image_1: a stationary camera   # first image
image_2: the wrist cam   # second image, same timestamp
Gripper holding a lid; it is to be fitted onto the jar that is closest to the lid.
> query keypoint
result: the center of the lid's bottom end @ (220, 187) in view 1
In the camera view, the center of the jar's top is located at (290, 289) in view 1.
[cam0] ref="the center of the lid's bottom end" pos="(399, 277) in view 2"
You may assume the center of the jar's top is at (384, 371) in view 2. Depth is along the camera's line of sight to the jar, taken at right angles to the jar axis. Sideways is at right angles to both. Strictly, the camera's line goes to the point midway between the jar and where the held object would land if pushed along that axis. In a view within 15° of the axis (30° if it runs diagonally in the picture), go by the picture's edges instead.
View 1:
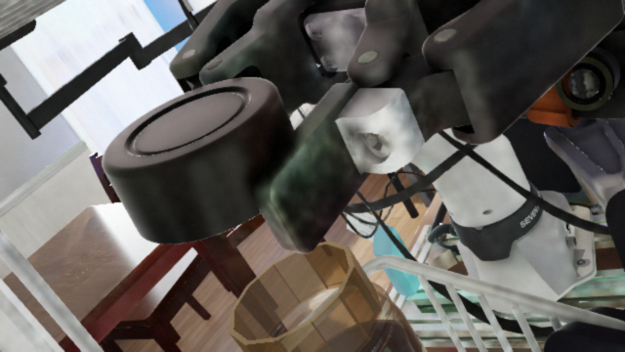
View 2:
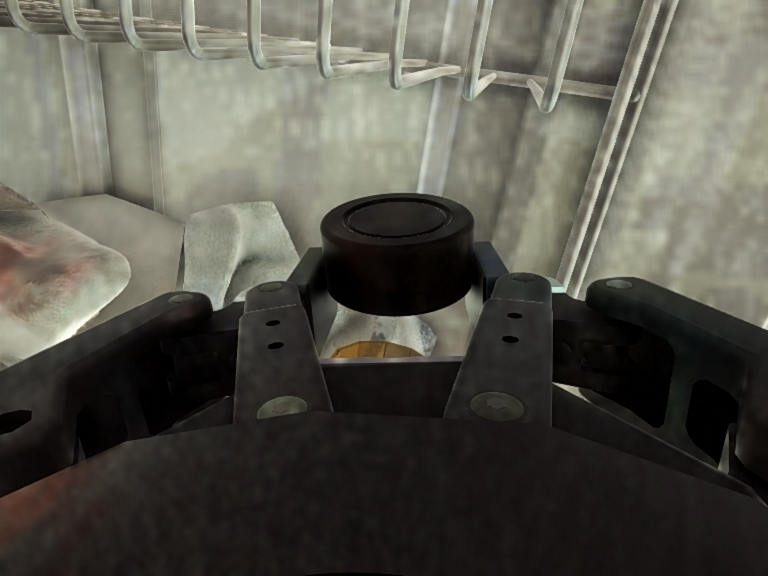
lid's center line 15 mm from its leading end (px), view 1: (195, 135)
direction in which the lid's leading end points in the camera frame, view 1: [0.33, 0.83, 0.46]
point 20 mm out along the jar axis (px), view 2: (392, 319)
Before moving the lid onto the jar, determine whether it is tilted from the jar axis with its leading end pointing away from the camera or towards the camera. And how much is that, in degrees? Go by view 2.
away, 4°
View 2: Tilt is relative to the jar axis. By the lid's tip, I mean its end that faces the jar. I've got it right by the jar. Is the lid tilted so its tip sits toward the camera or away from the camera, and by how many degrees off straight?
Tip away from the camera, 4°
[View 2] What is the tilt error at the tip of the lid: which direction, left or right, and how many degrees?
Right, 10°
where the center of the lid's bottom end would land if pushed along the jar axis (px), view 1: (290, 289)
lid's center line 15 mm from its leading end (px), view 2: (397, 231)
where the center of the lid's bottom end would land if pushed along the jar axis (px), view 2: (383, 371)
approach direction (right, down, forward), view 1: [0.49, 0.79, 0.37]
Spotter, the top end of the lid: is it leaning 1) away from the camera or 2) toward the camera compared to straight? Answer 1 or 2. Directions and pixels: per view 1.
2
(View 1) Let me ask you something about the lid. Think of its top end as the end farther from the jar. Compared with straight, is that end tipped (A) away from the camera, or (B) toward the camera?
B
